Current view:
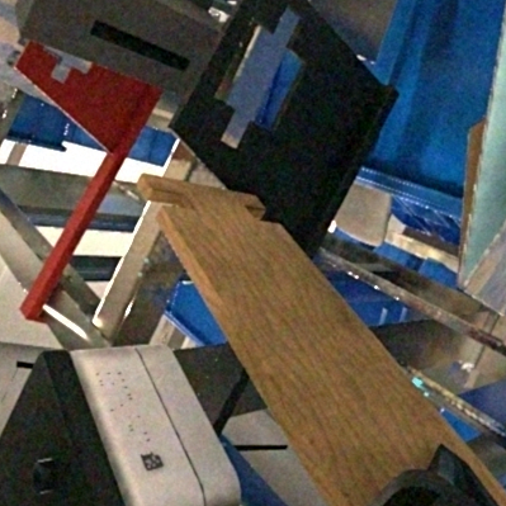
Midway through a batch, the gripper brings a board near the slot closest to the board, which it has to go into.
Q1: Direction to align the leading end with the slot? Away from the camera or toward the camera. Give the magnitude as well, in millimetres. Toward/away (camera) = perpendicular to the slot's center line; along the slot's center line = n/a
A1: 2.4 mm away
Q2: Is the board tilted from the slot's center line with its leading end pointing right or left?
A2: left
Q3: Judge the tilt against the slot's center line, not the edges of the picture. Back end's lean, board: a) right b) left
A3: a
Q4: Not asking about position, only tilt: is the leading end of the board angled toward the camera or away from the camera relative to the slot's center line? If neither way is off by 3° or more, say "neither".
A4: neither
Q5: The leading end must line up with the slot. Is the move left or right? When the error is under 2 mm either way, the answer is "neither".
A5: right
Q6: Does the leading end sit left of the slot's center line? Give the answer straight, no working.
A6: yes
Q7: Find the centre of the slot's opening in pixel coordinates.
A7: [143, 47]
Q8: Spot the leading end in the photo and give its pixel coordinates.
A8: [200, 190]
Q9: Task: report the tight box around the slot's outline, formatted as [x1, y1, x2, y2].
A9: [89, 19, 191, 72]
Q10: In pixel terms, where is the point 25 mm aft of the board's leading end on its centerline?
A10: [222, 220]
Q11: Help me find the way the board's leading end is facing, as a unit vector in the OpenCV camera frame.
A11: [-0.52, -0.58, 0.63]
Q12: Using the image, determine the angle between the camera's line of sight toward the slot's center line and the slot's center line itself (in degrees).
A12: 28
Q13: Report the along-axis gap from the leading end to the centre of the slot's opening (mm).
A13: 155.6
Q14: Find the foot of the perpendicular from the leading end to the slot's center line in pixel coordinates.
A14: [216, 185]
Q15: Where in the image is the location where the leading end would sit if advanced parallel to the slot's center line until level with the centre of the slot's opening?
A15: [131, 49]
